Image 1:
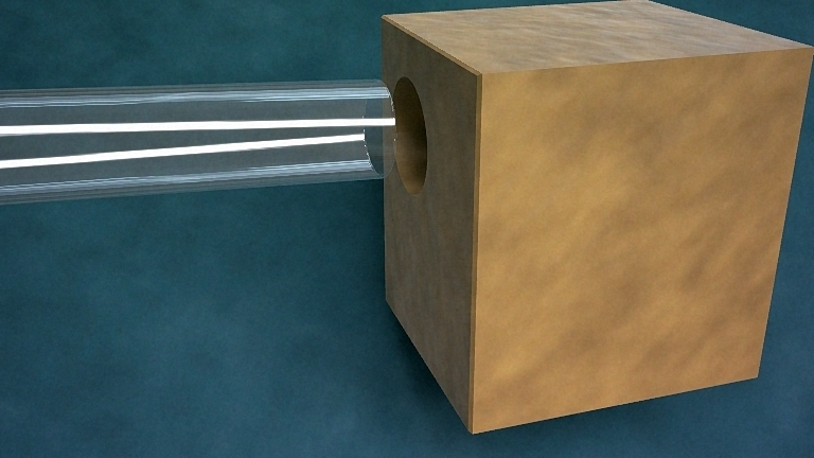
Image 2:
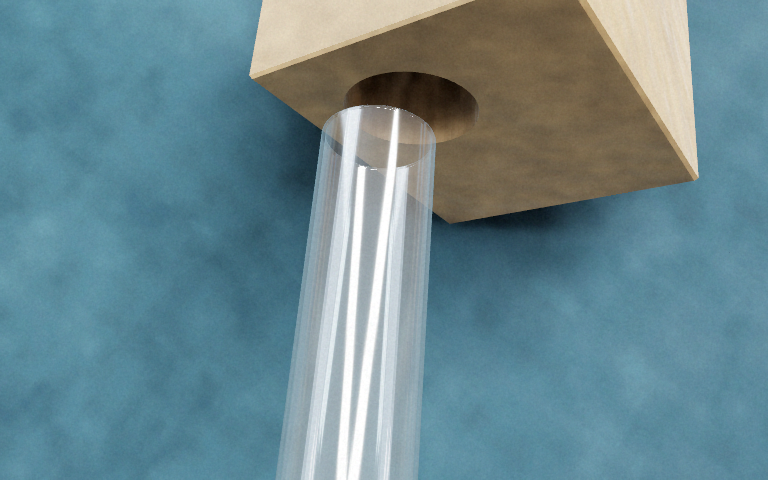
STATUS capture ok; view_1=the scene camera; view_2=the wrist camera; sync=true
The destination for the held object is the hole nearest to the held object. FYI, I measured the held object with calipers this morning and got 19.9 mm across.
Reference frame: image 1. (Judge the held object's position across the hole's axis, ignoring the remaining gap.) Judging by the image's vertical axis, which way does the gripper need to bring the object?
Down
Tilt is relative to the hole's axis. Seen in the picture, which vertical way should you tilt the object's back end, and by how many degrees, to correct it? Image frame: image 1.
Down, 2°
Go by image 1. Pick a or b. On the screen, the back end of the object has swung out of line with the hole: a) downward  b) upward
b
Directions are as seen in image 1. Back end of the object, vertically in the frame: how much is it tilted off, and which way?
2°, up
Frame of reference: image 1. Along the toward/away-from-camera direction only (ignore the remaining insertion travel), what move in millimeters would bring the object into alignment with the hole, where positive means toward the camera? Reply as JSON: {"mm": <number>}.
{"mm": 5.9}
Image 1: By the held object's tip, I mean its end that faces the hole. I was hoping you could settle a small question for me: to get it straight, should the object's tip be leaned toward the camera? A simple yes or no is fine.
Yes
